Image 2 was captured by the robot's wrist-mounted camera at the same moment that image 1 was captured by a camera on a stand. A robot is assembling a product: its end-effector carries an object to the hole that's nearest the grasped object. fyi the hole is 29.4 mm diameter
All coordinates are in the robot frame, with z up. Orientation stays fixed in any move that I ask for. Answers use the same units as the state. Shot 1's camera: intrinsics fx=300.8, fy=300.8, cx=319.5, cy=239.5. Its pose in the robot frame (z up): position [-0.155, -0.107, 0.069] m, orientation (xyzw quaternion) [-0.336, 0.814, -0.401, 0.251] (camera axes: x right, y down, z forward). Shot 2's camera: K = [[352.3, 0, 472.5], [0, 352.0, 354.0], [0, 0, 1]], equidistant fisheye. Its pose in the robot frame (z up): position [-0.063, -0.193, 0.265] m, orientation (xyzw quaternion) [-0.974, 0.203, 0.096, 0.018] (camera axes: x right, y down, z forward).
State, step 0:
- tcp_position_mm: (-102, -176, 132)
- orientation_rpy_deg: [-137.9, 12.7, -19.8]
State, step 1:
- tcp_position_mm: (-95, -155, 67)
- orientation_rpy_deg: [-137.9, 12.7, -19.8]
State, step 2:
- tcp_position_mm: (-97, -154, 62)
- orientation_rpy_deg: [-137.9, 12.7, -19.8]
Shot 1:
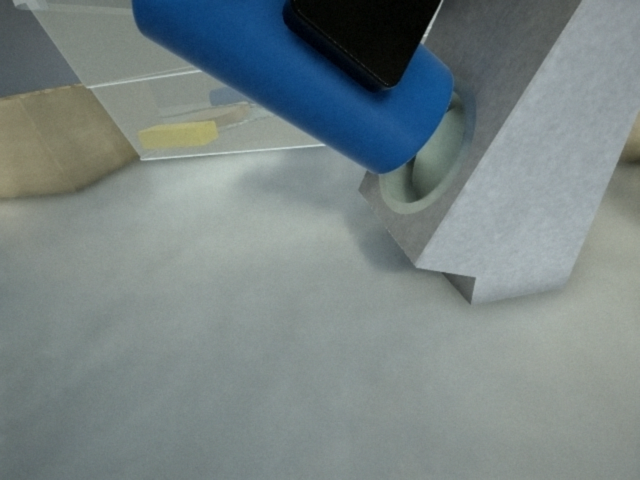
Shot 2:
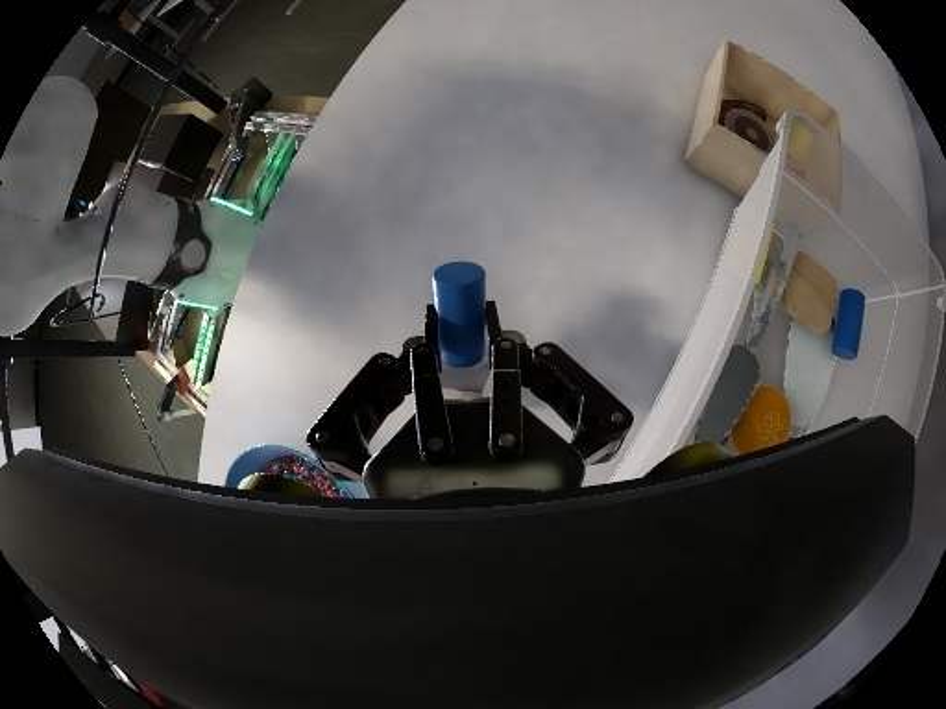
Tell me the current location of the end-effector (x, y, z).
(-97, -154, 62)
